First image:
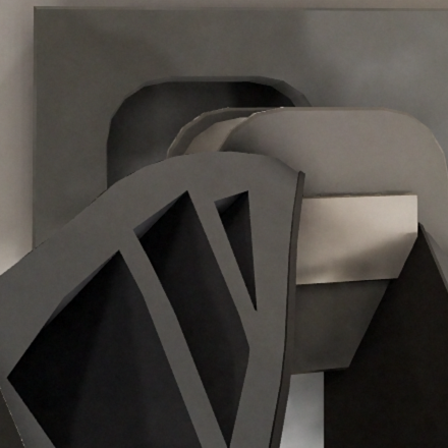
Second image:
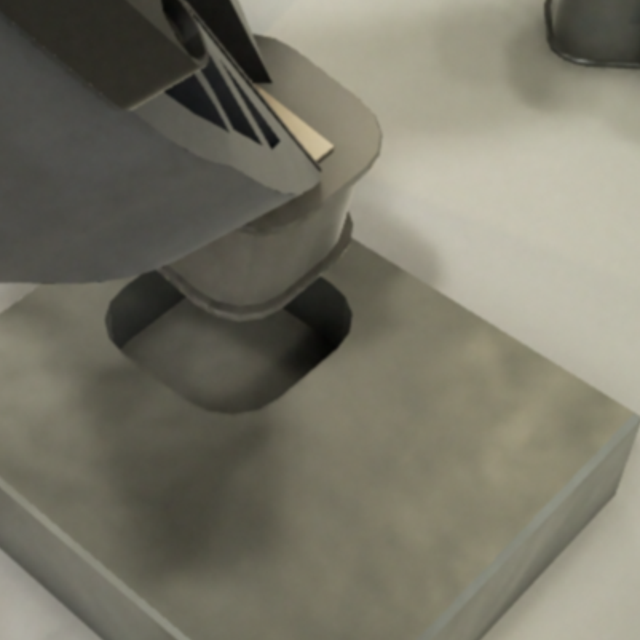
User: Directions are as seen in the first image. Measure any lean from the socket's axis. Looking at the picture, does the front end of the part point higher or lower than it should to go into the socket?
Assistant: higher
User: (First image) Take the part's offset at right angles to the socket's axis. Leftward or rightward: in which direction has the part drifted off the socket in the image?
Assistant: Rightward
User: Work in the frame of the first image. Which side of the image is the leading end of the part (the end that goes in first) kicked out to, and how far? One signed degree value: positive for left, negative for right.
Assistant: 11.4°
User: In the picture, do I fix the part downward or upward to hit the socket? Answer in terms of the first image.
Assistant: Fix it upward in the picture.
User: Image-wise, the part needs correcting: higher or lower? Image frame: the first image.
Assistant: Higher
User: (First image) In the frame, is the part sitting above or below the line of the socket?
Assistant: Below
